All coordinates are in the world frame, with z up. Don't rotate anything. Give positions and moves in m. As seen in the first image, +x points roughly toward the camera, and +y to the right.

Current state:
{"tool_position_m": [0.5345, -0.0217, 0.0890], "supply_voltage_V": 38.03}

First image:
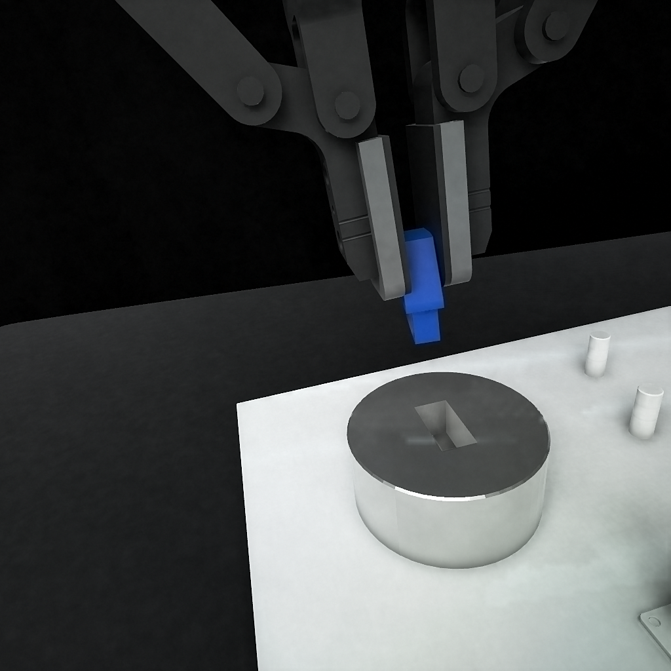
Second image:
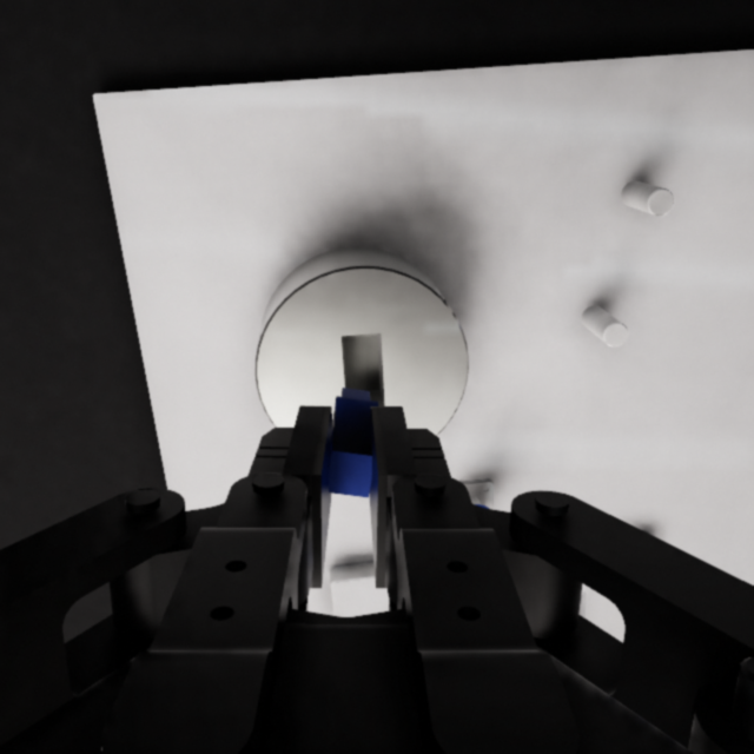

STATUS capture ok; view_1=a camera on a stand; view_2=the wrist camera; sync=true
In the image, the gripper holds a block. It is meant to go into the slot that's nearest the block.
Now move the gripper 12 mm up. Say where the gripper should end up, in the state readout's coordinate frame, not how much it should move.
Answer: [0.5345, -0.0217, 0.1010]
